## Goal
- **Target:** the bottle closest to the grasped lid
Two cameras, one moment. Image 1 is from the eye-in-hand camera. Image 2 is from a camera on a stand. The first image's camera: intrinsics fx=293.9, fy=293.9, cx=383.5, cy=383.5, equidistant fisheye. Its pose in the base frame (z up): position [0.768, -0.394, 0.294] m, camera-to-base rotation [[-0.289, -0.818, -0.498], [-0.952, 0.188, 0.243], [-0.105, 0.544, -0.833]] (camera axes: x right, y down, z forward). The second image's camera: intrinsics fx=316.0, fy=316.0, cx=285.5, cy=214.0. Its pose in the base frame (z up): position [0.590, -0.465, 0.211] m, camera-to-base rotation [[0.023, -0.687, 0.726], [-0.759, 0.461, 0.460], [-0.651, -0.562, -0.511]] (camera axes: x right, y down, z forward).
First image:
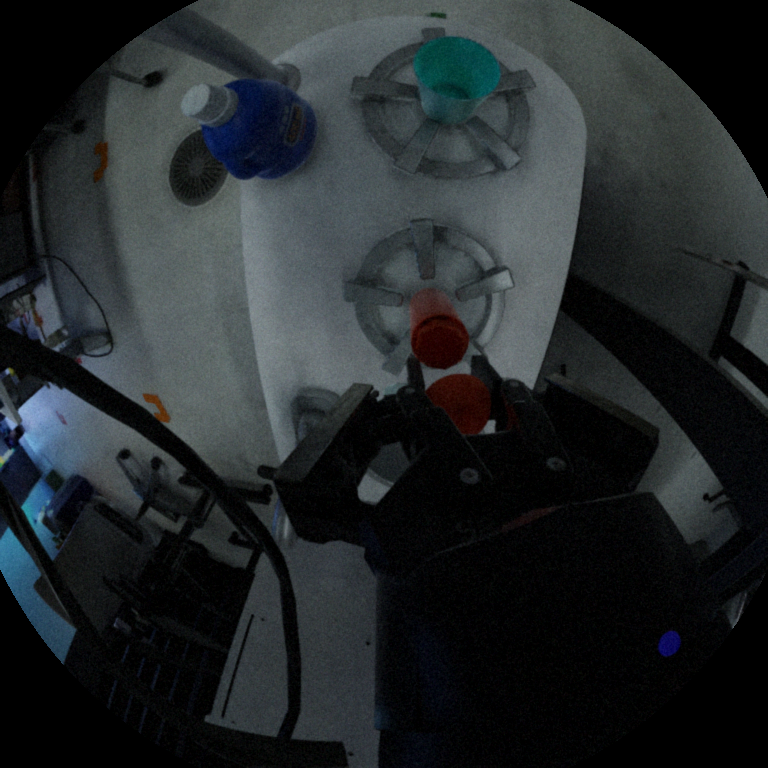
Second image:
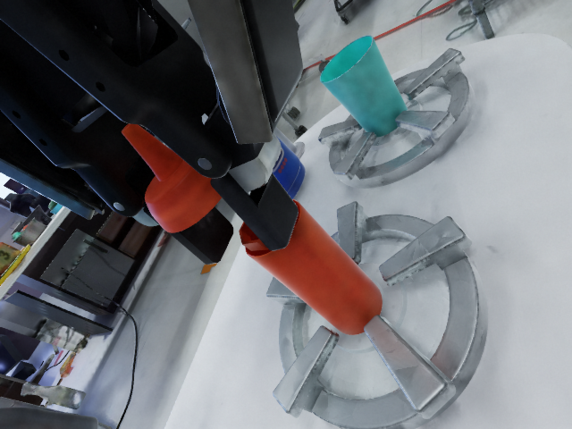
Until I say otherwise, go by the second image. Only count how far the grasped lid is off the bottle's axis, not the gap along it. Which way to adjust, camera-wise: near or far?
Far.
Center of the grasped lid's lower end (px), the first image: (455, 403)
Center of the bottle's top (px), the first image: (441, 347)
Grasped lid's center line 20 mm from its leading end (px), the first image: (463, 430)
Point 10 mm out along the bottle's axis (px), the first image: (442, 355)
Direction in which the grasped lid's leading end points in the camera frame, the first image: [0.00, -0.55, 0.84]
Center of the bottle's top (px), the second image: (261, 217)
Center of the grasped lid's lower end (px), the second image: (199, 194)
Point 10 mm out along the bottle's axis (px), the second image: (245, 205)
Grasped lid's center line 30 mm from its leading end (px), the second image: (129, 135)
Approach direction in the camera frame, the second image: [0.65, 0.56, 0.51]
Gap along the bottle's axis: 33.3 mm
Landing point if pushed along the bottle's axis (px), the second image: (261, 240)
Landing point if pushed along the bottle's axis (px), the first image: (449, 369)

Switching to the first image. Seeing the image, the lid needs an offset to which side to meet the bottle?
The left

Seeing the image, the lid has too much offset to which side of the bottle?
The right
